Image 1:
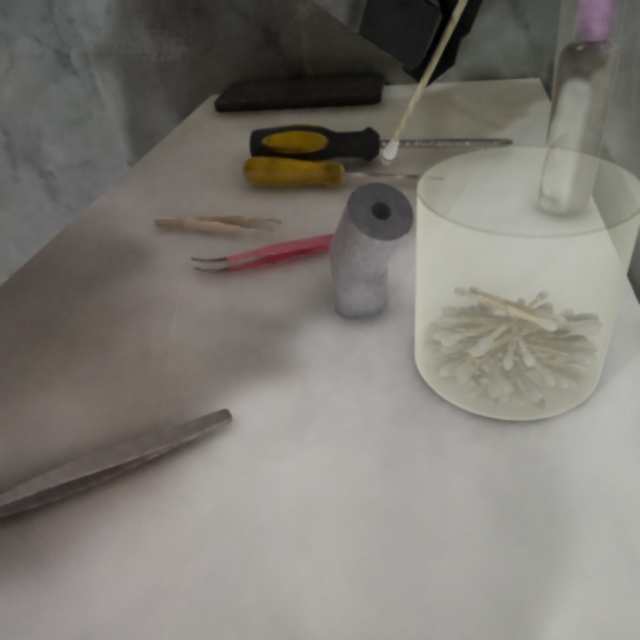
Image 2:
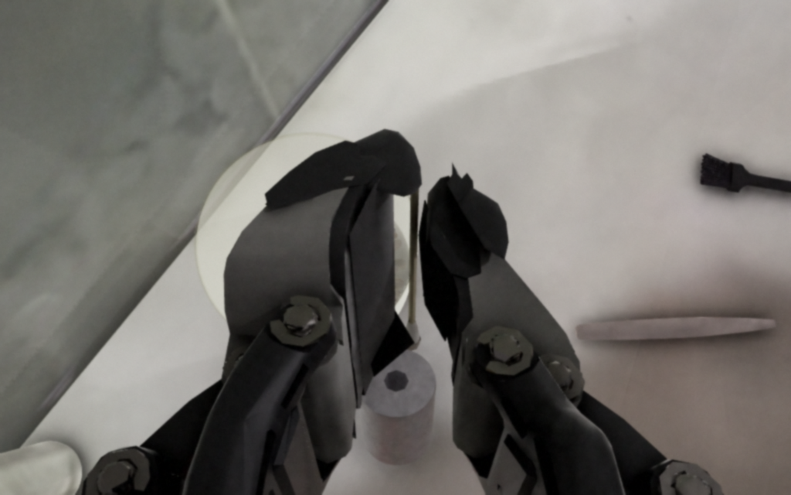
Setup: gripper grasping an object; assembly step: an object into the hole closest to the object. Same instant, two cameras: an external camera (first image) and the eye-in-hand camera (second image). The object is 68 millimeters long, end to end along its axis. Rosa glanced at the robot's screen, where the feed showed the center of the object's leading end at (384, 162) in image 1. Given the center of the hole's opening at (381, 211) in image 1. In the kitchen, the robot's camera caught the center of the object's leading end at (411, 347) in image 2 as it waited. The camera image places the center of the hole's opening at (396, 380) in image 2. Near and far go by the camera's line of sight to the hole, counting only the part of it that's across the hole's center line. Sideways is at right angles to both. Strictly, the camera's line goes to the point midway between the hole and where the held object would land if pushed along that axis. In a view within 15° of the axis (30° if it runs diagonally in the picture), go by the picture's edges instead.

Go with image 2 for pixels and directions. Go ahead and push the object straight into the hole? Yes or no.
No. Shift the object 5.0 mm to the left and 4.9 mm further from the camera. Then push it straight in.

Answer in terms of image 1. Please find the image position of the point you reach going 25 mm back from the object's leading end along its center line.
(407, 115)

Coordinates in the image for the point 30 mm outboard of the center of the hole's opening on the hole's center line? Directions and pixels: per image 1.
(404, 165)

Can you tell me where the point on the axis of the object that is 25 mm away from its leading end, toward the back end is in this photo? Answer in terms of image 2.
(412, 294)

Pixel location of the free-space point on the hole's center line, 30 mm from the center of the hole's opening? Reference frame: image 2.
(395, 329)

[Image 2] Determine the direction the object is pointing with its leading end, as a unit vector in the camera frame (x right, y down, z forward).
[0.01, 0.72, 0.70]

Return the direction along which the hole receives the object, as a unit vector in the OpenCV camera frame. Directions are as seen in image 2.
[0.01, 0.71, 0.71]

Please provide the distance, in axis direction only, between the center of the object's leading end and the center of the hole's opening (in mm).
27.4

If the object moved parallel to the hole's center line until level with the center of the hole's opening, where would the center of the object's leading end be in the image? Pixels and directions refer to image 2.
(410, 393)

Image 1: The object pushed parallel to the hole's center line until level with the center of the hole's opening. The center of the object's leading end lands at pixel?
(365, 204)

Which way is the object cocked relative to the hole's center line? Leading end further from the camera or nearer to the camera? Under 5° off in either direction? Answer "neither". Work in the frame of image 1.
neither
